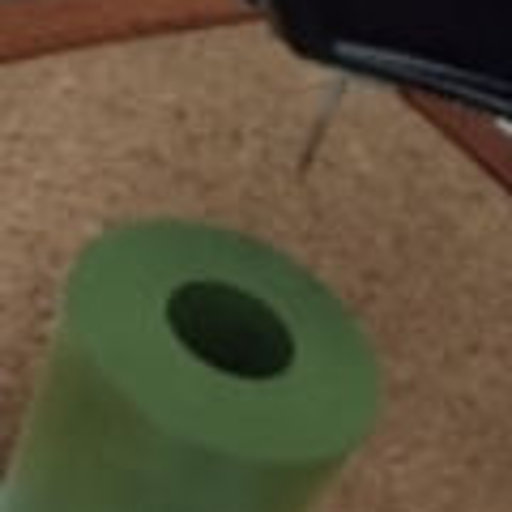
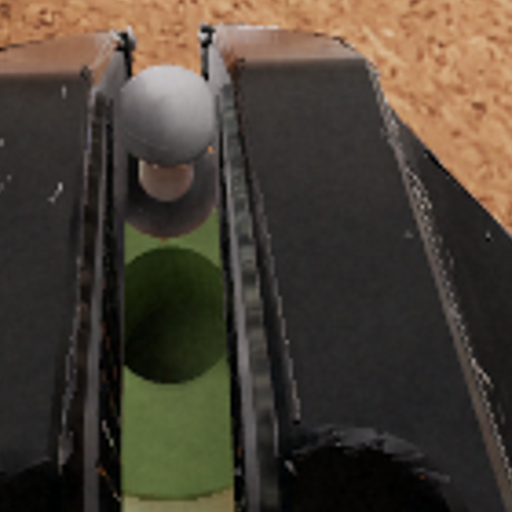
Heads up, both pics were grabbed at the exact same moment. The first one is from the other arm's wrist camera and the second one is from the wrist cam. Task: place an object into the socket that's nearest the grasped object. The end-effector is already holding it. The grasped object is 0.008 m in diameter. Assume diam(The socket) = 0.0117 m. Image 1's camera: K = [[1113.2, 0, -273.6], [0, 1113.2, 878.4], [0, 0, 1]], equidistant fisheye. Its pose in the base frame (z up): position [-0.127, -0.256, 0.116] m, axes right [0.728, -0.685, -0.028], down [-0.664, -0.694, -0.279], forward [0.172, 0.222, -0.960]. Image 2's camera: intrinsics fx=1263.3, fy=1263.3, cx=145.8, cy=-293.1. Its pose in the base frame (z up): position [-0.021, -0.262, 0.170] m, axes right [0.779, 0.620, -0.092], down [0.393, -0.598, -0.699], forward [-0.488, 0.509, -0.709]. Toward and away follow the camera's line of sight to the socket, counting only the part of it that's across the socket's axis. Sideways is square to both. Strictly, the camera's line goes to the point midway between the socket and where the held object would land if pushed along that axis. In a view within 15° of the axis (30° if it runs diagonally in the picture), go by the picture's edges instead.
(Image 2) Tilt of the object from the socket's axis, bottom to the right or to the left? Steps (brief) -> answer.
Bottom at [163, 243]
20 mm back along its center line: [166, 133]
If it were straight, that would be at [139, 126]
The difference has a component of 25.1 px to the right
At about 14.74 px/mm, that's 25.1 / 14.74 = 1.7 mm
Its top leans asin(1.7 / 20) = 5° that way, so its bottom points to the left
Answer: Left

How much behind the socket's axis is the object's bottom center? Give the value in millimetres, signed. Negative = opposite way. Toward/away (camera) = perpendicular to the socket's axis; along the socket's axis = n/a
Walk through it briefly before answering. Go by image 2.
Image 2: bottom at [163, 243], socket at [169, 312]
Image 1: bottom at [296, 183], socket at [231, 328]
Let g be the gap along the axis, d the offset away from image 2's camera, and s the offset to the right in image 2
s ≈ 0.7 mm
In image 2 it looks 5.0 mm out along the axis: 0.33 g + 0.94 d - 0.01 s = 5.0
In image 1 it looks 12.8 mm out along the axis: 0.77 g - 0.36 d + 0.52 s = 12.8
Solving: g = 16.0 mm, d = -0.3 mm
Answer: -0.3

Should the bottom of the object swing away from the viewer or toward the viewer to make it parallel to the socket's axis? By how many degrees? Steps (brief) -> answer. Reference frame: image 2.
Bottom at [163, 243]
20 mm back along its center line: [166, 133]
If it were straight, that would be at [139, 126]
The difference has a component of 13.0 px toward the viewer
At about 13.85 px/mm, that's 13.0 / 13.85 = 0.9 mm
Its top leans asin(0.9 / 20) = 3° that way, so its bottom points away from the viewer
Answer: Toward, 3°
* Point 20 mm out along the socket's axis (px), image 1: [314, 148]
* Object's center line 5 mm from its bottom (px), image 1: [319, 131]
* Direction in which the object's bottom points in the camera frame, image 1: [-0.01, 0.36, 0.93]
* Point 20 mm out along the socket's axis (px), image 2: [149, 220]
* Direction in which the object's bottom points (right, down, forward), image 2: [0.00, 0.68, 0.73]
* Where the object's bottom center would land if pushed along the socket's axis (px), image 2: [178, 314]
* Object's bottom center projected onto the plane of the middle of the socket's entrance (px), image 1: [232, 322]
